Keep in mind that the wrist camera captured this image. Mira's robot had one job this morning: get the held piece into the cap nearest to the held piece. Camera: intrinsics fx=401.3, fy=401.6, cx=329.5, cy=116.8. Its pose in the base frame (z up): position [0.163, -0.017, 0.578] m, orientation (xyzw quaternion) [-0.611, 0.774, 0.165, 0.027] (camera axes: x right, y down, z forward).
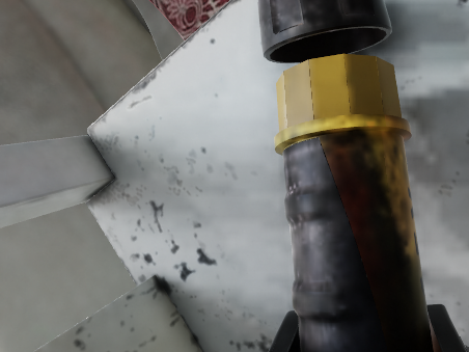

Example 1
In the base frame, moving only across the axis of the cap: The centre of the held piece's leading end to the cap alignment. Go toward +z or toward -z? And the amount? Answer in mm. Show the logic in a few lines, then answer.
Move to the right ≈ -0.5 mm, along [-0.05, -0.97, -0.25]
Move away from the viewer ≈ 5.5 mm, along [-0.20, 0.26, -0.94]
z: -0.5 × -0.25 + 5.5 × -0.94 = -5.0 mm
So: -z, 5.0 mm

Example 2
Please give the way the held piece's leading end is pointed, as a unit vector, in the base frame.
[0.89, -0.01, -0.45]

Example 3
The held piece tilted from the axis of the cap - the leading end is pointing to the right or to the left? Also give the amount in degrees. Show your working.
Leading end at (336, 79)
50 mm back along its center line: (351, 211)
If it were straight, that would be at (361, 207)
The difference has a component of 10.8 px to the left
At about 2.72 px/mm, that's 10.8 / 2.72 = 4.0 mm
Its tail end leans asin(4.0 / 50) = 5° that way, so its leading end points to the right
So: right, 5°

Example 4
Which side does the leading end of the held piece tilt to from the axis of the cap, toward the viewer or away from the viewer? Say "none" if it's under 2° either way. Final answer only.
away

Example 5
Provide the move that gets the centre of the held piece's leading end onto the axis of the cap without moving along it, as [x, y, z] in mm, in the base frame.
[-1.1, 1.9, -5.1]

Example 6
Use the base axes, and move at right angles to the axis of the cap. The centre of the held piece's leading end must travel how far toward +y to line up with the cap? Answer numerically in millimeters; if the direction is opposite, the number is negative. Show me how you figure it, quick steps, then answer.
Move to the right ≈ -0.5 mm, along [-0.05, -0.97, -0.25]
Move away from the viewer ≈ 5.5 mm, along [-0.20, 0.26, -0.94]
y: -0.5 × -0.97 + 5.5 × 0.26 = 1.9 mm
So: 1.9

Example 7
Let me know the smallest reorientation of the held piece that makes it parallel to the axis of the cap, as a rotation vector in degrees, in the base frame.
[0, -15, 1]

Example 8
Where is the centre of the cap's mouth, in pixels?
(328, 46)

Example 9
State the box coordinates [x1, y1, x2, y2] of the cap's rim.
[270, 27, 386, 62]

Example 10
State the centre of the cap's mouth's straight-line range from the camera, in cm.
16.4 cm

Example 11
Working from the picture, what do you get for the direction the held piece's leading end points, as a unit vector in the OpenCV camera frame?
[-0.10, -0.95, 0.28]

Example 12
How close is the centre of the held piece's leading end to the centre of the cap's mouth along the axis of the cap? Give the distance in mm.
14.4 mm

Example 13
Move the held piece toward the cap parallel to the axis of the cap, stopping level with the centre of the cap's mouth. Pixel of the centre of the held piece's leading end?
(328, 43)

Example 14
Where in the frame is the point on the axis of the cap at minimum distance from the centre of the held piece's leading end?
(335, 81)
